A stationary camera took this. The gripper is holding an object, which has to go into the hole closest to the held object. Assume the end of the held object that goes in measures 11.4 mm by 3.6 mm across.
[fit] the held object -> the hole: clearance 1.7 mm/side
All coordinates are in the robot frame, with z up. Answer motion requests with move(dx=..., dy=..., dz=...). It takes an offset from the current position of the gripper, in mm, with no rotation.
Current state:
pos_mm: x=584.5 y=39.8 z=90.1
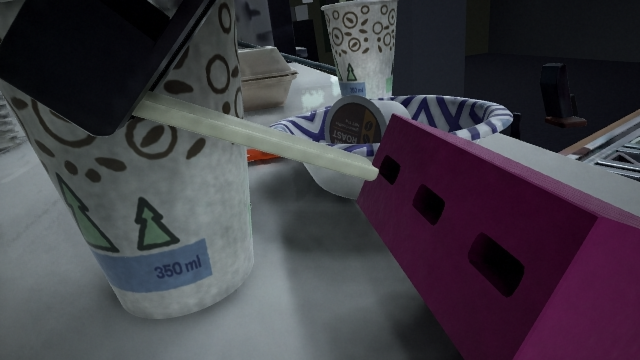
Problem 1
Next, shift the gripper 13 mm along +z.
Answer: move(dx=0.0, dy=0.0, dz=13.0)
